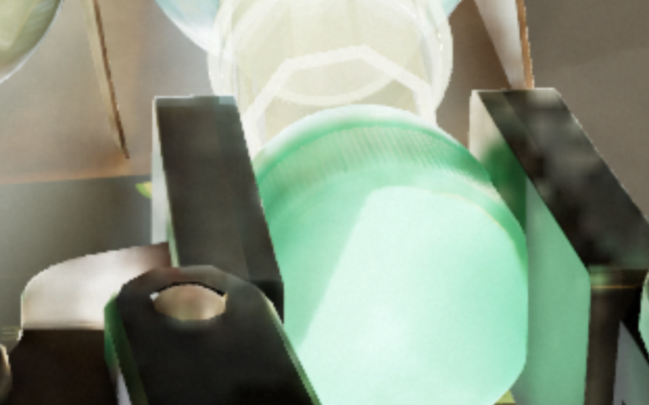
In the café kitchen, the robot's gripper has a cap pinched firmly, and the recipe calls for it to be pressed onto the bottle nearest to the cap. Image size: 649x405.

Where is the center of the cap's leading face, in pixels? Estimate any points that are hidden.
(358, 231)

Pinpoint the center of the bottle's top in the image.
(341, 136)

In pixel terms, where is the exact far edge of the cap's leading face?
(378, 352)

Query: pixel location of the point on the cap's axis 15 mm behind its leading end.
(386, 291)

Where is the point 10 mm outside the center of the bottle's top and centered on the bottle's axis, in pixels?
(348, 183)

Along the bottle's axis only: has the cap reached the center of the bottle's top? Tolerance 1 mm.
No

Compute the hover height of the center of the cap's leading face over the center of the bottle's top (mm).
16.1 mm

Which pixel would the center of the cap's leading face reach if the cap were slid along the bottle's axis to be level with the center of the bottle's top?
(346, 152)

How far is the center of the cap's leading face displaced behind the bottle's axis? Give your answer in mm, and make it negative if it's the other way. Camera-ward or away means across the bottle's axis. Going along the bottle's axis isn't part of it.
+1.9

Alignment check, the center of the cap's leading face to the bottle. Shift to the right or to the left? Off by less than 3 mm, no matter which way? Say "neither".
neither

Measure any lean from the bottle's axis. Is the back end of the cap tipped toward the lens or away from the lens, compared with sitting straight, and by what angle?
Toward the lens, 9°

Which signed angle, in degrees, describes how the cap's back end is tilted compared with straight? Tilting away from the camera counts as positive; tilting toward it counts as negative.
-9°

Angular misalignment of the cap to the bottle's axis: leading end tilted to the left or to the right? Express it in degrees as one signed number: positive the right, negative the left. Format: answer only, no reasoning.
-6
